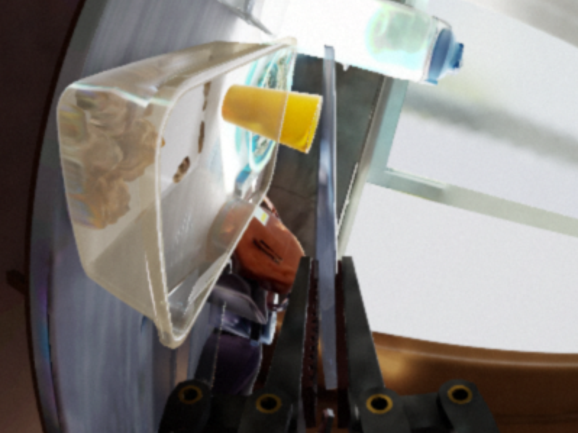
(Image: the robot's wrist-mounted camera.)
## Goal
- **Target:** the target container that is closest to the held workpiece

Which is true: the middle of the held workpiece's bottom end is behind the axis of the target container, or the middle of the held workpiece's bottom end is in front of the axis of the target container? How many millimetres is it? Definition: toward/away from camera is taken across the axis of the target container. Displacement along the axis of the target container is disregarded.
Unclear from this view: probably between 7.0 mm in front and 12.0 mm behind. I'd look again from closer, or from another side.
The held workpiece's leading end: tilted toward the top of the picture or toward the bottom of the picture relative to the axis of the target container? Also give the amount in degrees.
15.7° down
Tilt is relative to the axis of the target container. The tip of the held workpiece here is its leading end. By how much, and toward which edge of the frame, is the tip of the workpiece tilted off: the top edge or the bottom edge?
15.7° toward the bottom edge
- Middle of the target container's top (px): [243, 164]
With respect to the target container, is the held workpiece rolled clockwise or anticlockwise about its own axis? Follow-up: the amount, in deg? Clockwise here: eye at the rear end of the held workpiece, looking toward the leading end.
13.9° anticlockwise
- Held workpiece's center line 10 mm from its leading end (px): [335, 203]
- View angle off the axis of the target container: 75.3°
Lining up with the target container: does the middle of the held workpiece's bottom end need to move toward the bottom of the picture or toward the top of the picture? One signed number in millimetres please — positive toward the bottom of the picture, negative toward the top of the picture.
-13.2
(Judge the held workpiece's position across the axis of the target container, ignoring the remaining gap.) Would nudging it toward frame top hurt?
No
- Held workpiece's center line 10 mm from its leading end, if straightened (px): [335, 207]
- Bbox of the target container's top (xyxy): [153, 35, 301, 364]
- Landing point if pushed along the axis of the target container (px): [239, 180]
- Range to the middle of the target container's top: 28.3 cm
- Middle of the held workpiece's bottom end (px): [322, 203]
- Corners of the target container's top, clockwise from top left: [153, 90], [301, 35], [271, 185], [172, 364]
